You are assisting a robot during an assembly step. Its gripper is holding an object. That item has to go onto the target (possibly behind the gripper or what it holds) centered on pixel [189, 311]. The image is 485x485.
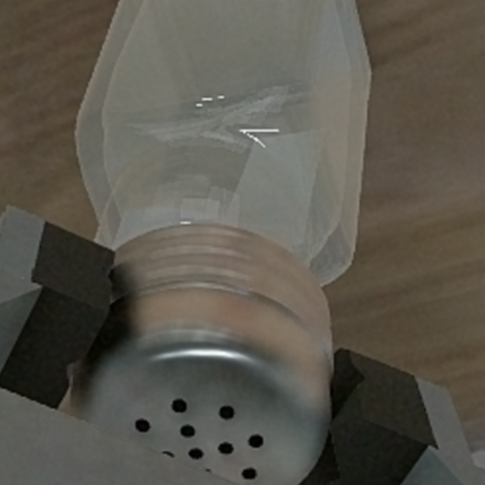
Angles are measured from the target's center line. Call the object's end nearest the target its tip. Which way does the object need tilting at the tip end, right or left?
Right

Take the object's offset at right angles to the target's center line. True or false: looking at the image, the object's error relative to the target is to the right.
True

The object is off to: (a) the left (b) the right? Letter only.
b

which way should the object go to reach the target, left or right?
left
